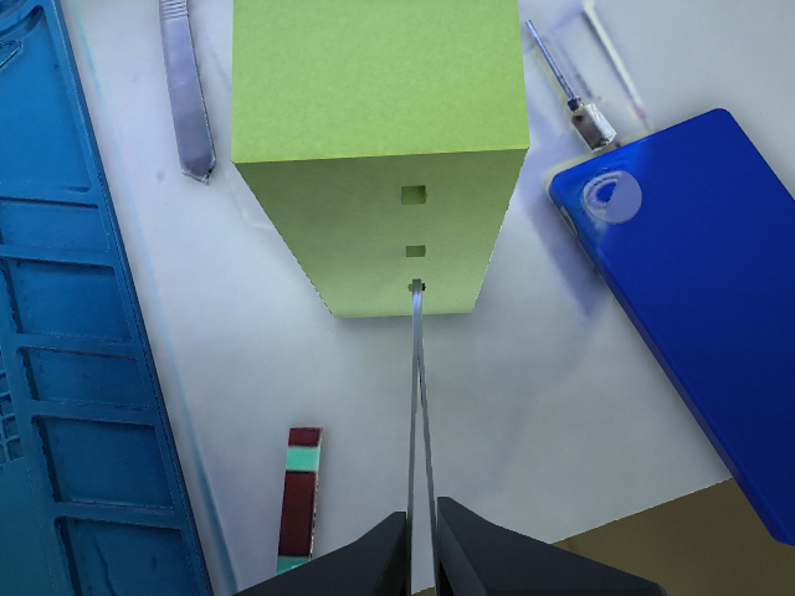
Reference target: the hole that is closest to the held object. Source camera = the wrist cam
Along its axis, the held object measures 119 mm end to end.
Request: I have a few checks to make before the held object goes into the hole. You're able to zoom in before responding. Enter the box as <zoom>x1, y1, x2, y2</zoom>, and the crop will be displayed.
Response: <zoom>330, 210, 530, 410</zoom>
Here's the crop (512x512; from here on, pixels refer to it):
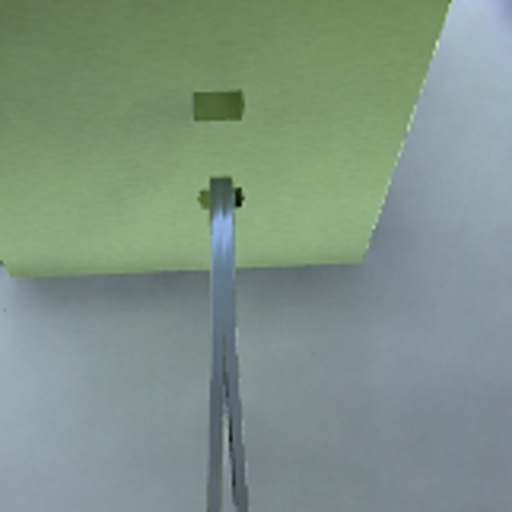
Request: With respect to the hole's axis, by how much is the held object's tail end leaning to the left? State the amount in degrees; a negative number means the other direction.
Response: 1
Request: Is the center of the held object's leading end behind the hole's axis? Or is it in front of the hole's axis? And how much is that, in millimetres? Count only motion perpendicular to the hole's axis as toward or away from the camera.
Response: 1.8 mm in front
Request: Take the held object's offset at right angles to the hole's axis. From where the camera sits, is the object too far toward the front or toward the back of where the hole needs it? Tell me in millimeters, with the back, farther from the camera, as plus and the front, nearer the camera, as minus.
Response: -1.8 mm
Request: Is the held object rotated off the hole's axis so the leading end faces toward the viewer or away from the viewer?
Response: away
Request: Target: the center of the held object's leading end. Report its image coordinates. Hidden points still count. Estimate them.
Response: [221, 182]
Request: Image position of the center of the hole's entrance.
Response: [217, 106]
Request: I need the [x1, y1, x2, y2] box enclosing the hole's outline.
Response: [188, 90, 245, 122]
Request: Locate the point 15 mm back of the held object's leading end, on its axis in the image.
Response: [224, 333]
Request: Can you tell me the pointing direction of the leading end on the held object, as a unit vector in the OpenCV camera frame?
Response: [-0.01, -0.94, 0.35]
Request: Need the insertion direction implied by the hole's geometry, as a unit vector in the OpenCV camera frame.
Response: [-0.04, -0.97, 0.22]
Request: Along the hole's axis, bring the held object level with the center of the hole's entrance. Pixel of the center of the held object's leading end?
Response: [217, 101]
